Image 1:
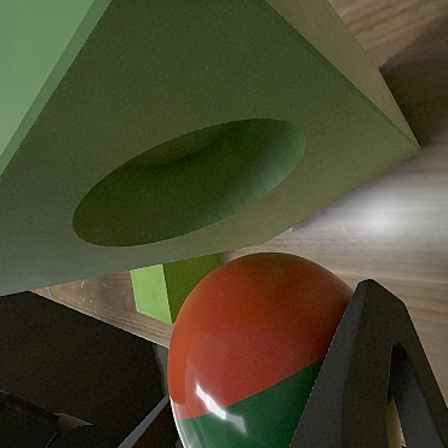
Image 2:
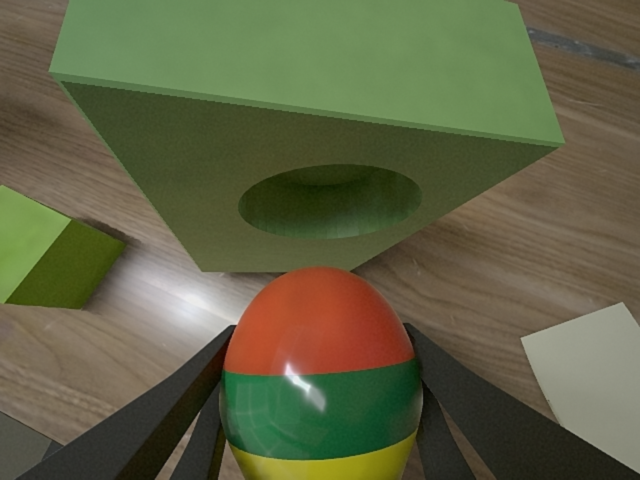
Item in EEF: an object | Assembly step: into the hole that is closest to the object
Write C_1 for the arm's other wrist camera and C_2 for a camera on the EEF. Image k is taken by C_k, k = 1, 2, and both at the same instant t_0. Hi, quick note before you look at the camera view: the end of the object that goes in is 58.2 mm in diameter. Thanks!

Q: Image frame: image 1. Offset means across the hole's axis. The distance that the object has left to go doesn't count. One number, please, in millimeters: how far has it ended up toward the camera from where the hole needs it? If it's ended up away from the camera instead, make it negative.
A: -7 mm
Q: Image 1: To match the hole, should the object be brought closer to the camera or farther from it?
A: Closer
